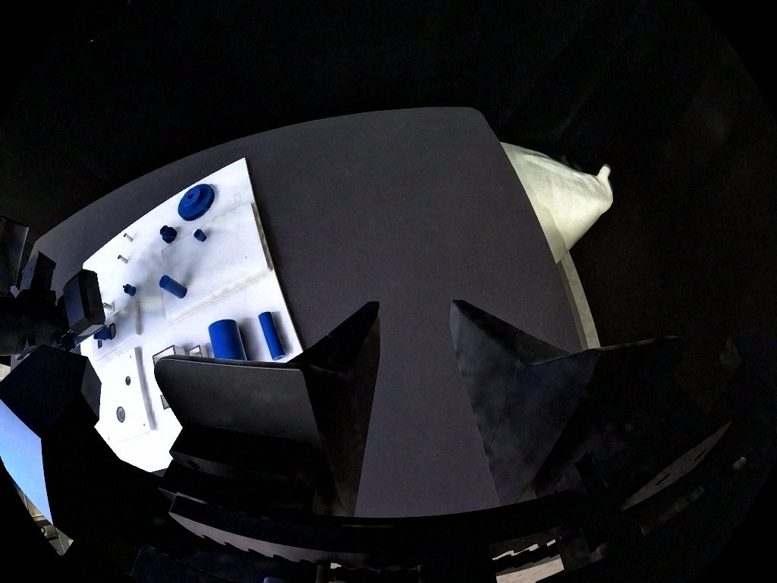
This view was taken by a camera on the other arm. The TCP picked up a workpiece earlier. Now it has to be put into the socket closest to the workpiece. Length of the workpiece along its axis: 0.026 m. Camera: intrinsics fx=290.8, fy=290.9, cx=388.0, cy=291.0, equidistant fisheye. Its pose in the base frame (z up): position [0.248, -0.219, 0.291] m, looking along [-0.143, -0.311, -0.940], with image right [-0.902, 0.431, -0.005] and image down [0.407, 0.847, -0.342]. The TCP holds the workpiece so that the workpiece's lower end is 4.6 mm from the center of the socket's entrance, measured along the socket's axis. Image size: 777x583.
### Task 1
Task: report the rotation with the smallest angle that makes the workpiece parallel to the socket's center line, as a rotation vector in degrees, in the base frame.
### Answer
[7, 1, 0]
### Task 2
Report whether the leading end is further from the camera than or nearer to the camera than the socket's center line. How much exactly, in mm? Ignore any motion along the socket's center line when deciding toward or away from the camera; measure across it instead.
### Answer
Unclear from this view: probably between 0.0 mm and 12.0 mm further. I'd look again from closer, or from another side.
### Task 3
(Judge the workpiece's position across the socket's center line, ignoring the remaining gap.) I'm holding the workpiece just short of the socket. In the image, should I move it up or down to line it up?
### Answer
up
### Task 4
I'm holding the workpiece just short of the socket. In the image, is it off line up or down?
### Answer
down
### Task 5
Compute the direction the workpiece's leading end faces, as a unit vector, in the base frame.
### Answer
[0.01, -0.13, -0.99]
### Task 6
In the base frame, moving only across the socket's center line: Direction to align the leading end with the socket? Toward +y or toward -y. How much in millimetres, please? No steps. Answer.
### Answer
-y, 3.7 mm
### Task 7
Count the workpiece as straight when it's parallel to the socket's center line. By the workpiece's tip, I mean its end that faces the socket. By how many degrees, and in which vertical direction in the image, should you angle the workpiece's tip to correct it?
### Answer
5.8° down
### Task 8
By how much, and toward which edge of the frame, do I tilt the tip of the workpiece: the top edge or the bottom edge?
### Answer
5.8° toward the bottom edge
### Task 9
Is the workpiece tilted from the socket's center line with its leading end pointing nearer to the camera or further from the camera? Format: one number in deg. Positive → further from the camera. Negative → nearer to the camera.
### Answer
4.5
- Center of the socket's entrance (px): [112, 330]
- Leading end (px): [108, 333]
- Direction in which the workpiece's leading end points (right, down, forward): [-0.06, 0.24, 0.97]
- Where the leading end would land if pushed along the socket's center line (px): [110, 334]
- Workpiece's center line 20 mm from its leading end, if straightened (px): [98, 330]
